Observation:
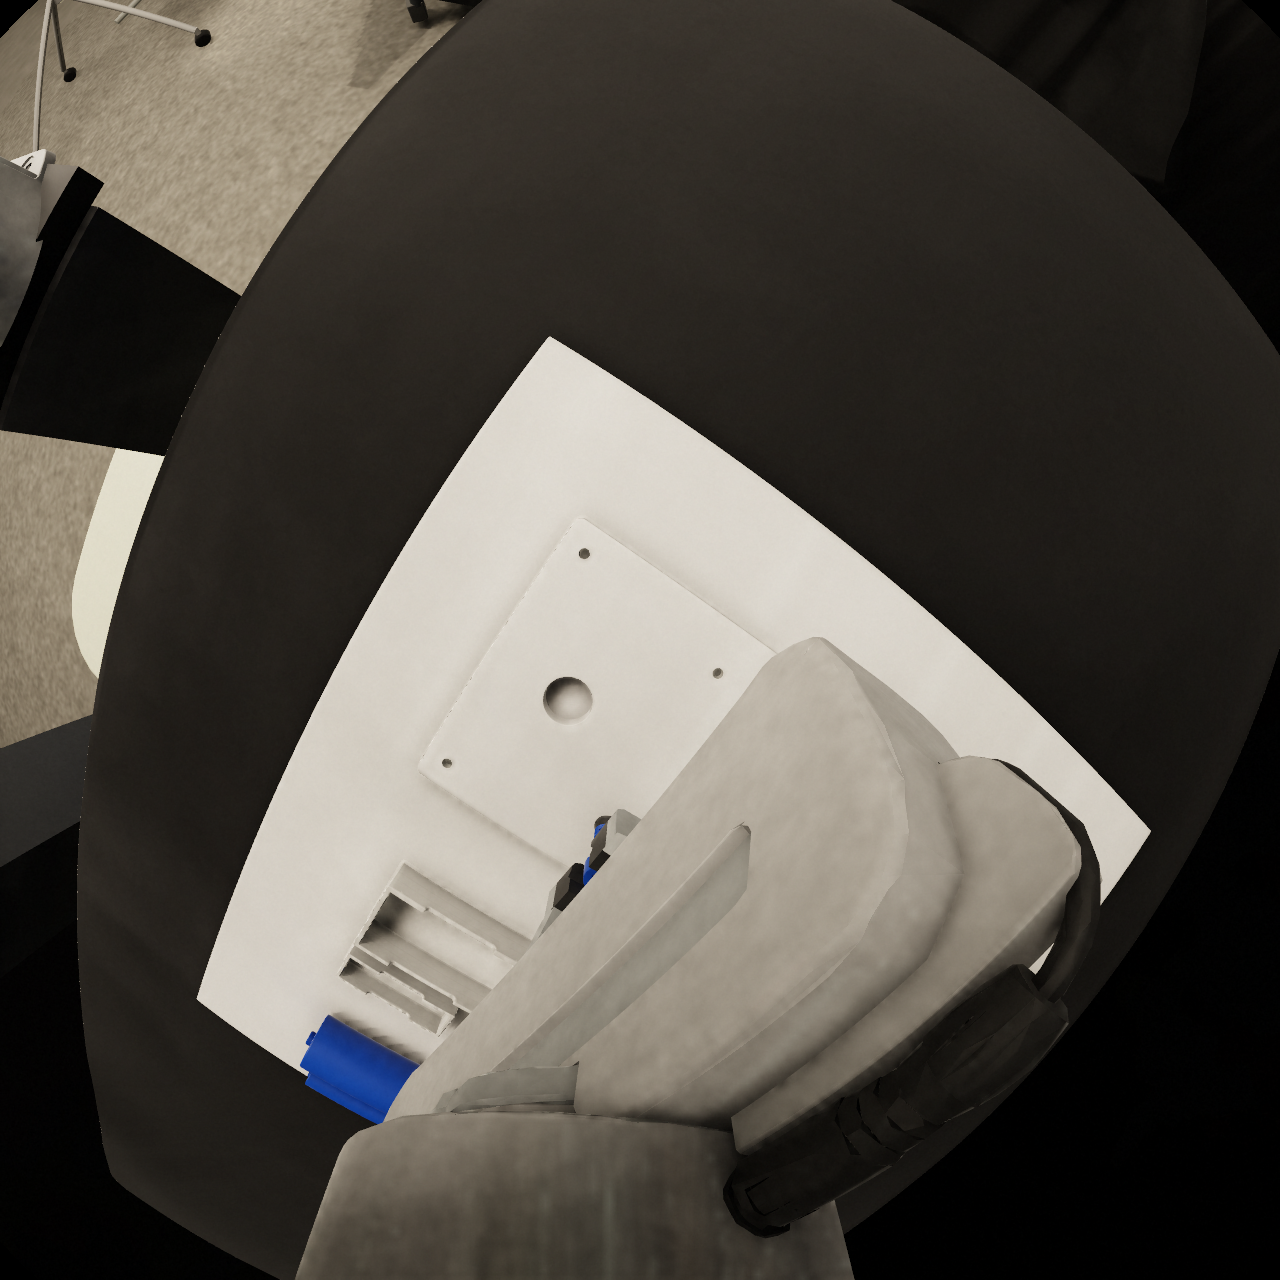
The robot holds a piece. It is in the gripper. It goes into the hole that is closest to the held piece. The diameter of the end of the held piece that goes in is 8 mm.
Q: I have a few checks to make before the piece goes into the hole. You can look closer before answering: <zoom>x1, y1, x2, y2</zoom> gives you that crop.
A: <zoom>550, 770, 650, 870</zoom>
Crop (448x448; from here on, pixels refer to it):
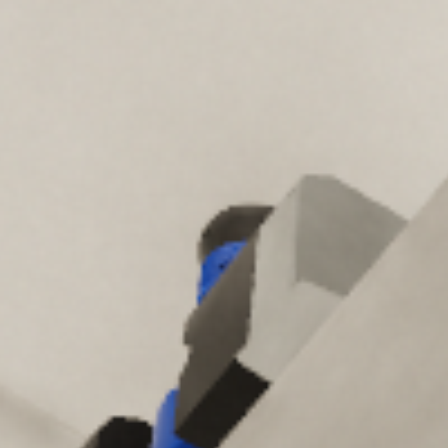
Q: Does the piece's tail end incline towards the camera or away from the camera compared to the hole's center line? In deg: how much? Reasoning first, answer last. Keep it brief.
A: If it were straight, the piece would be seen about 26° from end-on
It's seen about 33° from end-on
Its tail end leans 33 - 26 = 7° away from the camera, so its leading end points towards the camera
Answer: away, 7°
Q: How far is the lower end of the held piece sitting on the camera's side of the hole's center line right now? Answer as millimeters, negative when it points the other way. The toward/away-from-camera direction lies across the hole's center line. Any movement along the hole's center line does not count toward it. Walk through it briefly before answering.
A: Leading end at [250, 282], hole at [253, 254]
Gap along the axis ≈ 9.3 mm
Pushed straight in, it lands at [252, 232]
Its miss has a component of 21.6 px towards the camera
Scale that way ≈ 10.84 px/mm
Offset = 21.6 / 10.84 = 2.0 mm
Answer: 2.0
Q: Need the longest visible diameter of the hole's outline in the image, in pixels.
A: 108 px
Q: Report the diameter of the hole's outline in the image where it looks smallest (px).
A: 95 px
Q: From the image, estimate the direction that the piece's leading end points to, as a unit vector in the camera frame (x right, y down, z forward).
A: [-0.02, -0.26, 0.97]
